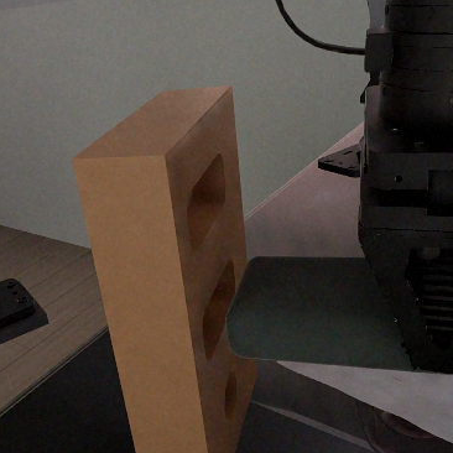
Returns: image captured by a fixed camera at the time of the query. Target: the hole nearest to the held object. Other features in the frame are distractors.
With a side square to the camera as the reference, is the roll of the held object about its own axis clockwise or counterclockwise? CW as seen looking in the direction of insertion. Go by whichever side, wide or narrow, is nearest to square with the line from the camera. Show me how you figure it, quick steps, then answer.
Across its leading end, its midline runs from (234, 286) to (238, 318)
Square to the camera, that would run from (237, 284) to (236, 321)
So it's rolled about 33° counterclockwise
=> Counterclockwise

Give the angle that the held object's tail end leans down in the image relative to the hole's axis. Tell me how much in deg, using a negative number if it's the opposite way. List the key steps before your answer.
Leading end at (236, 302)
50 mm back along its center line: (337, 307)
If it were straight, that would be at (337, 309)
The difference has a component of 2.4 px up in the image
At about 2.05 px/mm, that's 2.4 / 2.05 = 1.2 mm
Its tail end leans asin(1.2 / 50) = 1° that way, so its leading end points down in the image
=> -1

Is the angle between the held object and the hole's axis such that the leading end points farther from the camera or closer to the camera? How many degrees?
0°

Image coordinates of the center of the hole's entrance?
(220, 306)

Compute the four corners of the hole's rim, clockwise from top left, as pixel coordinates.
(232, 251), (236, 295), (207, 368), (200, 319)

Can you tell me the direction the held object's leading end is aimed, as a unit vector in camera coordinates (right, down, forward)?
[-0.92, 0.00, 0.40]

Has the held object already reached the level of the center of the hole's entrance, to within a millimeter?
No

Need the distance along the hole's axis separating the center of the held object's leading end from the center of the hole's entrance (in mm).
9.9 mm

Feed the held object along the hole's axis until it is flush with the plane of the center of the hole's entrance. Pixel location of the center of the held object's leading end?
(218, 301)

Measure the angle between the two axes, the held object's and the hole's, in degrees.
1°
